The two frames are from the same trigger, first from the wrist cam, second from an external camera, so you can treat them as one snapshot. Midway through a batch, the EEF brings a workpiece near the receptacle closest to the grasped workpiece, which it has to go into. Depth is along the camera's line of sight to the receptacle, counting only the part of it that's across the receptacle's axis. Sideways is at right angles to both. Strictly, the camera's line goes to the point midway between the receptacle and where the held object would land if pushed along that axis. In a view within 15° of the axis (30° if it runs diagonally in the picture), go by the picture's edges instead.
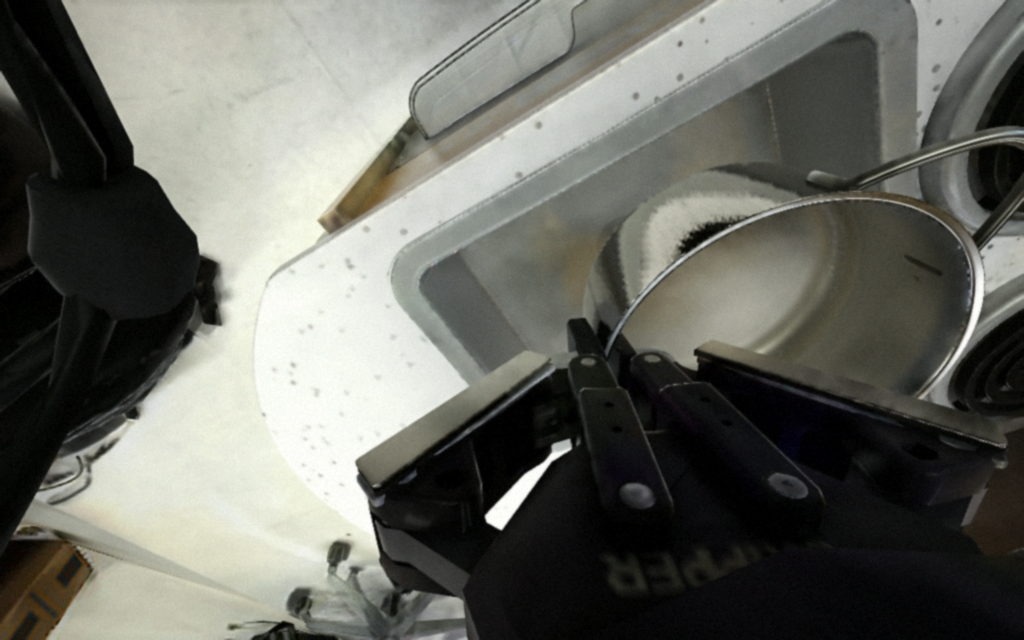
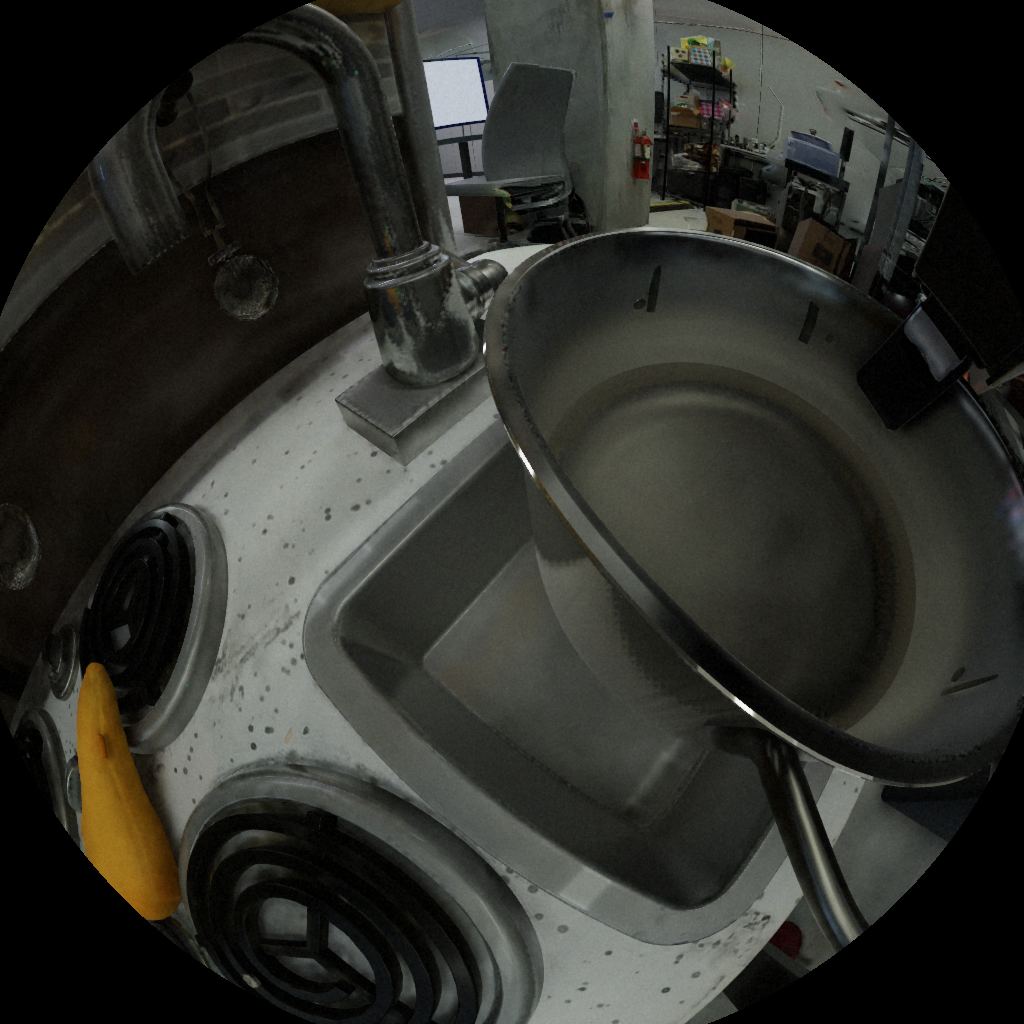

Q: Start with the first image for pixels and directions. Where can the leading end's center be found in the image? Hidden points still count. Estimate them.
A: (703, 286)
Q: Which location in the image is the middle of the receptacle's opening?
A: (661, 294)
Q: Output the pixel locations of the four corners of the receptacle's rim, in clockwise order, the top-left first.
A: (406, 279), (876, 16), (886, 307), (544, 445)
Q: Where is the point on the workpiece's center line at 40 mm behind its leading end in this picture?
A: (745, 337)
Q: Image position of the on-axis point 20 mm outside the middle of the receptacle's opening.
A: (674, 314)
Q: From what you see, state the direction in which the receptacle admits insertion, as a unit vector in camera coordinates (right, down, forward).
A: [-0.06, -0.57, 0.82]
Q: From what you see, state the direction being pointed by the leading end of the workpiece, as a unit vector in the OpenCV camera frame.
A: [-0.04, -0.57, 0.82]
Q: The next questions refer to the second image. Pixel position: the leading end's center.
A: (740, 534)
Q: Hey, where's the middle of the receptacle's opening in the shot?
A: (692, 521)
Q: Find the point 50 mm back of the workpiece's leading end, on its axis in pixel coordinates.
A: (832, 403)
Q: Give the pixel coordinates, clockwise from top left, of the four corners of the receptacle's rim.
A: (322, 626), (637, 327), (873, 451), (700, 918)
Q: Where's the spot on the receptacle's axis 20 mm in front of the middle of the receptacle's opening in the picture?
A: (709, 488)
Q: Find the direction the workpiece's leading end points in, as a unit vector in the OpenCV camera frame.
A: [0.07, 0.54, 0.84]
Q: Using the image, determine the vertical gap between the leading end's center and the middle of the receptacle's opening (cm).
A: 2.68 cm
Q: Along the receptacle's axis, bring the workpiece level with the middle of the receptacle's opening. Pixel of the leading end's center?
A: (708, 573)
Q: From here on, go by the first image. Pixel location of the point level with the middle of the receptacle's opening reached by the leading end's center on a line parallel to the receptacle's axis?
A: (681, 260)
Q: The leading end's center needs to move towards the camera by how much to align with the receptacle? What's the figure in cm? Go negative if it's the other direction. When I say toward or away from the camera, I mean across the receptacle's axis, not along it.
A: -1.09
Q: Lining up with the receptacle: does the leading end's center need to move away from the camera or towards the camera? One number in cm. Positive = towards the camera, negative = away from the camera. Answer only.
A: -1.09
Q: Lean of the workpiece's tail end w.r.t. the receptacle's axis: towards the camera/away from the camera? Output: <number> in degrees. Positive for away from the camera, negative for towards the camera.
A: -1
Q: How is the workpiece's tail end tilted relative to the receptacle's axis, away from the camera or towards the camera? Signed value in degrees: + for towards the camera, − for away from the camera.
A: 1
